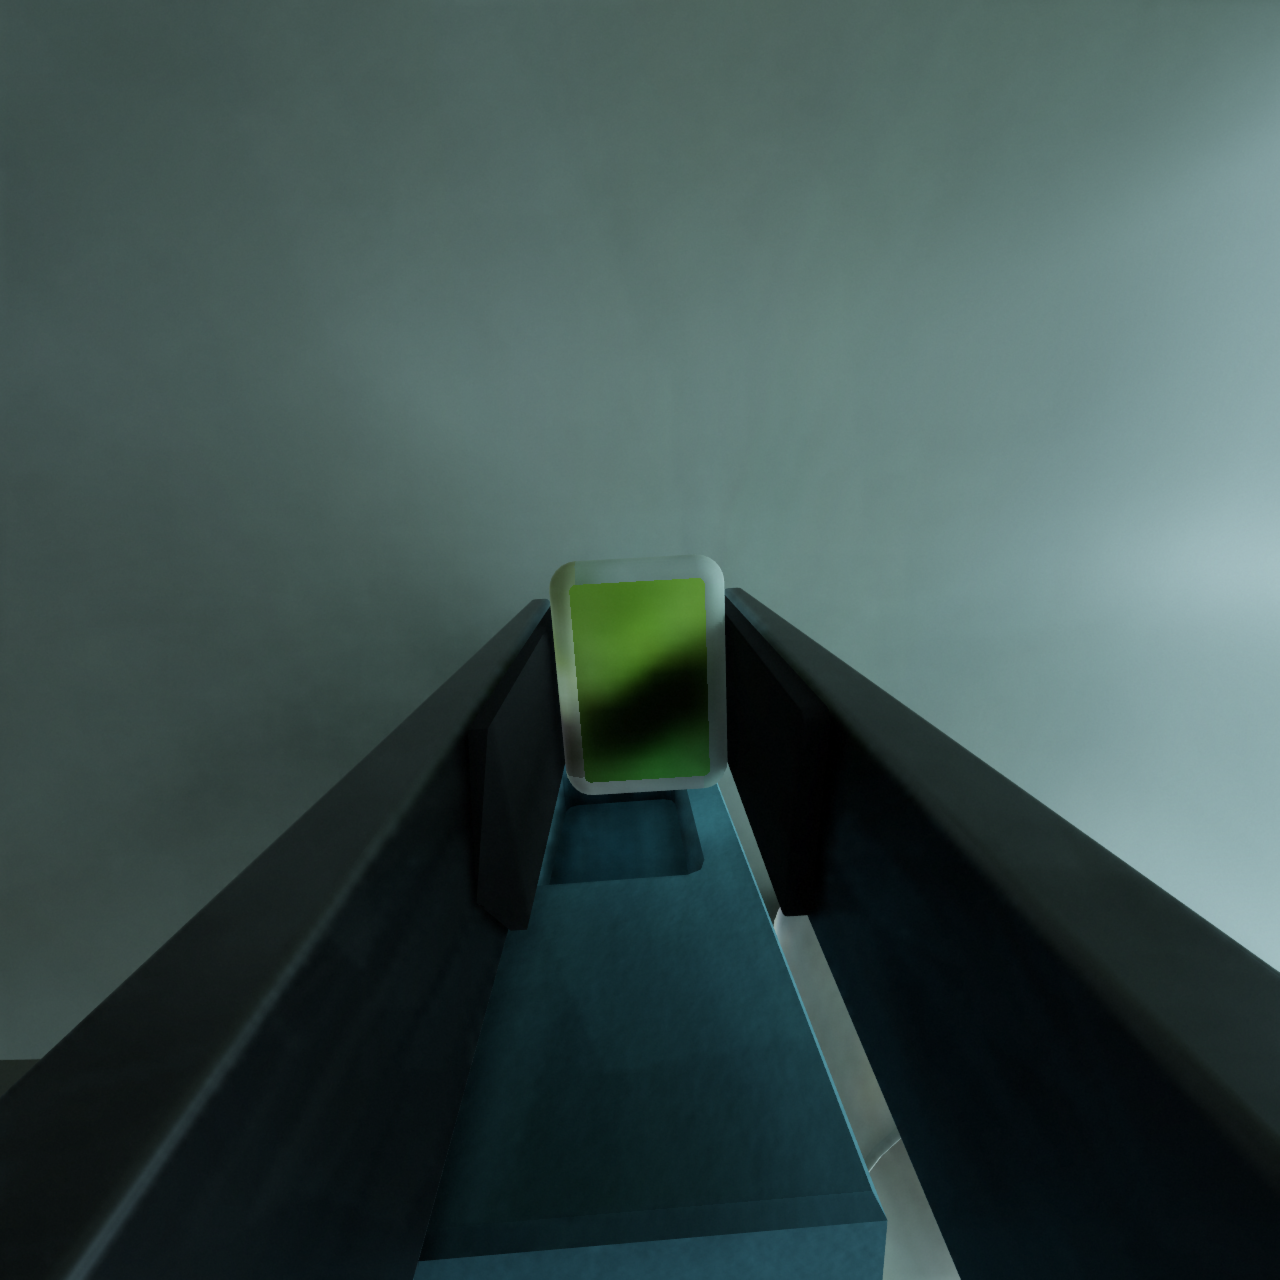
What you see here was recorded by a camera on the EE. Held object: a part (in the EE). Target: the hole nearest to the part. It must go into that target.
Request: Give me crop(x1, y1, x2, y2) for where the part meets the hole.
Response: crop(370, 370, 920, 920)
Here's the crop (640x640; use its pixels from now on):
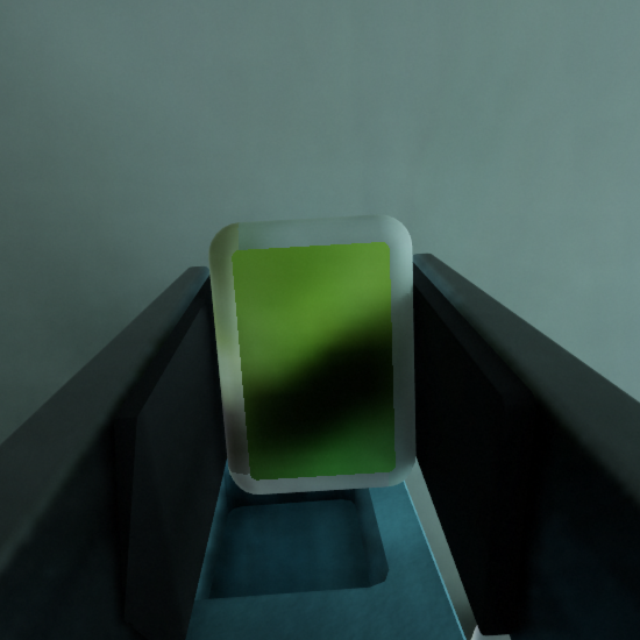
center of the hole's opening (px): (281,479)
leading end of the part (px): (319,423)
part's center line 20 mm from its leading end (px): (313,333)
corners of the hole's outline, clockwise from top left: (220,421), (349,412), (392,585), (153,603)
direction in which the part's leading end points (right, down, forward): [0.06, 0.98, 0.18]
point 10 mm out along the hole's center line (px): (277,435)

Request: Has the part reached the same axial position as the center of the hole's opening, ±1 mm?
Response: no
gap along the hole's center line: 9.8 mm
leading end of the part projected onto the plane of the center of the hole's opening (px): (321,465)

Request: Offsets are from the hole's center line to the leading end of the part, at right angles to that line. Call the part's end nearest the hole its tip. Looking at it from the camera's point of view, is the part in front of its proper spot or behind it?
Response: behind

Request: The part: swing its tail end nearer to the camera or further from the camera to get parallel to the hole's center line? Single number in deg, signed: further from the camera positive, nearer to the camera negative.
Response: -1

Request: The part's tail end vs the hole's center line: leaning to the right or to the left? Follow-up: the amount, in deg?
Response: 0°

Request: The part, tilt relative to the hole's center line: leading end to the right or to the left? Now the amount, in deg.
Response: 0°

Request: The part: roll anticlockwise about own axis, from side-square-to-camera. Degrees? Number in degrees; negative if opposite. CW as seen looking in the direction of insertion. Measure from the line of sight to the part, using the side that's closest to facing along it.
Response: 0
